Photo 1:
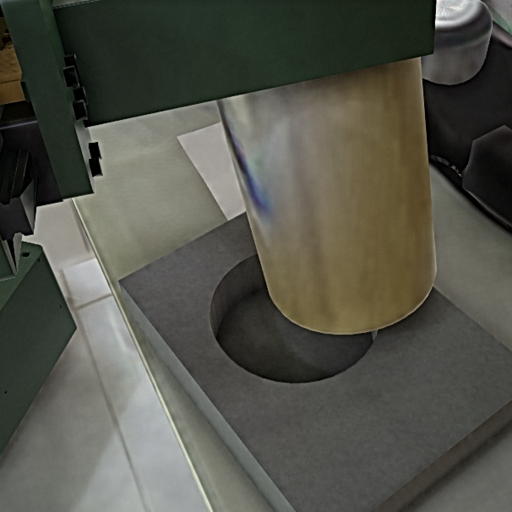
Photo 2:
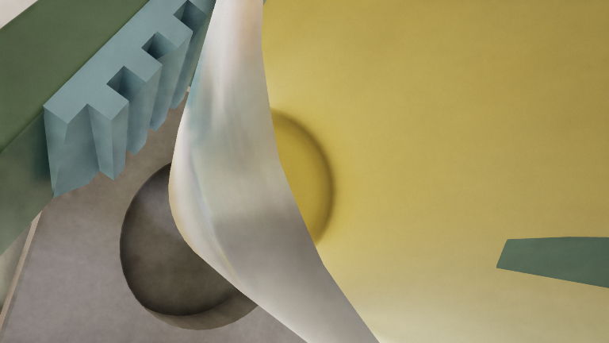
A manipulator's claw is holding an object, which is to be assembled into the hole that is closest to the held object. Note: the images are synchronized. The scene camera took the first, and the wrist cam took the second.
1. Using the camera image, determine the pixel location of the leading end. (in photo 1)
[350, 279]

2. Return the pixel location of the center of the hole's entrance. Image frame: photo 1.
[293, 309]

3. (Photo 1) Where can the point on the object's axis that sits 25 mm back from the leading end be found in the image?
[341, 220]

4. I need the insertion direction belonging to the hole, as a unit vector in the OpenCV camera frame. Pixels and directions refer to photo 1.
[0.07, 0.65, 0.76]

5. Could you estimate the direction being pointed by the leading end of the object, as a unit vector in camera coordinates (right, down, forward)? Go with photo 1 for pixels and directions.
[0.23, 0.77, 0.60]

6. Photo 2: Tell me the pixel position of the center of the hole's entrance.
[212, 240]

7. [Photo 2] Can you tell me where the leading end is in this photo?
[255, 189]

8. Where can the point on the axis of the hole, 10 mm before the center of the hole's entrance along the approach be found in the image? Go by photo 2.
[224, 242]

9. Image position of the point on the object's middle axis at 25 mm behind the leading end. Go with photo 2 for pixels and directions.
[275, 184]

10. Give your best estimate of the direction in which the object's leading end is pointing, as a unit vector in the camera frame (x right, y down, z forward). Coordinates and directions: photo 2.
[-0.33, 0.10, 0.94]

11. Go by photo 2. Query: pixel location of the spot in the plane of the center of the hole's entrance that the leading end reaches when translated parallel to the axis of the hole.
[244, 189]

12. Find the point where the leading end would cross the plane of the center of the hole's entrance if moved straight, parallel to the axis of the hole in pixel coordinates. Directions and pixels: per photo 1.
[349, 294]

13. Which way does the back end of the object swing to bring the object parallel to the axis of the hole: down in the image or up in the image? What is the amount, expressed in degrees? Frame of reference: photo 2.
1 degree down

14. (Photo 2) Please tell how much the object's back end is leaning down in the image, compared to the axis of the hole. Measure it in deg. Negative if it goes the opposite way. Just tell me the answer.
-1

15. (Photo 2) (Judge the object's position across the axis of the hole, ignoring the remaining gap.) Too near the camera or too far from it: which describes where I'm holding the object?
Too far from it.

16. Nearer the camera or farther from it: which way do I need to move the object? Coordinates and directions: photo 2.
Nearer the camera.

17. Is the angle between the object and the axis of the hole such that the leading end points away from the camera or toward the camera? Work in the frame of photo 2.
Away

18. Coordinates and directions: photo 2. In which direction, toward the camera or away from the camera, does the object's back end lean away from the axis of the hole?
Toward

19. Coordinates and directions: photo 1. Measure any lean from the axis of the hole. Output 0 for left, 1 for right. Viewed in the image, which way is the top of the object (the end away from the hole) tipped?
0
